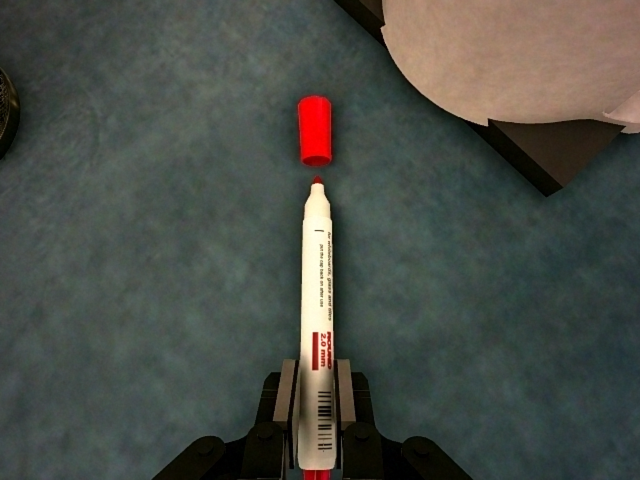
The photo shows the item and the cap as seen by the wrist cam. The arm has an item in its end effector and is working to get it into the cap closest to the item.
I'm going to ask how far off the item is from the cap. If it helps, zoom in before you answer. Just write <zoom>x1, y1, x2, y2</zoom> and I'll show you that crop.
<zoom>260, 140, 370, 250</zoom>
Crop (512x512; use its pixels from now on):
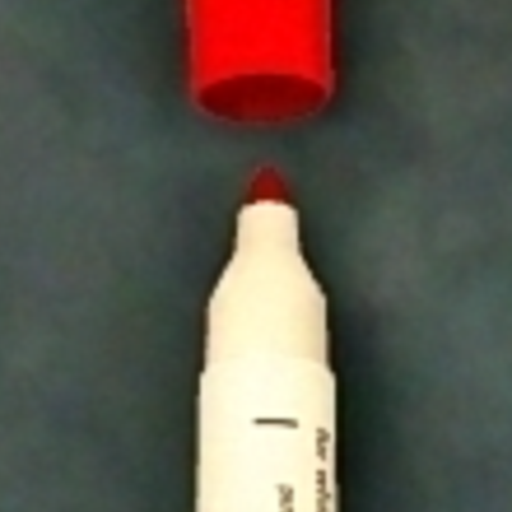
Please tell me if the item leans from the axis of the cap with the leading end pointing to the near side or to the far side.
far side
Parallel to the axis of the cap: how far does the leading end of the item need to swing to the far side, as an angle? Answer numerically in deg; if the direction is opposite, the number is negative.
-11
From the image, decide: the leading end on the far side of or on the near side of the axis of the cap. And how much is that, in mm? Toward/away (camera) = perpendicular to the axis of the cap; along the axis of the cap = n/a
far side, 5.4 mm
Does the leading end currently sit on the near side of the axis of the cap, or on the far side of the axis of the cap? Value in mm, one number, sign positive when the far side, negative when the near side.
+5.4
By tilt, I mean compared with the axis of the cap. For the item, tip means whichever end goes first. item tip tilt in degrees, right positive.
2
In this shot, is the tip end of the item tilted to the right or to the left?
It's tilted to the right.
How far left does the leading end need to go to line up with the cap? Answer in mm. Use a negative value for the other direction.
+0.3
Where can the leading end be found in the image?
(267, 169)
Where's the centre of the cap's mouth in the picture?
(262, 97)
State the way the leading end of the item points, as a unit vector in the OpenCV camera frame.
[0.00, -0.93, 0.38]
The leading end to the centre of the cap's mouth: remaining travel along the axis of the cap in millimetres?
6.5 mm
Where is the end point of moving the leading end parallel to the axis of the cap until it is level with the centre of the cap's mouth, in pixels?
(265, 115)
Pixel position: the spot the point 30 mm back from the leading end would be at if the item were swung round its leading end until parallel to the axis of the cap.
(276, 430)
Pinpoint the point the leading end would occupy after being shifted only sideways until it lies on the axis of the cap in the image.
(264, 153)
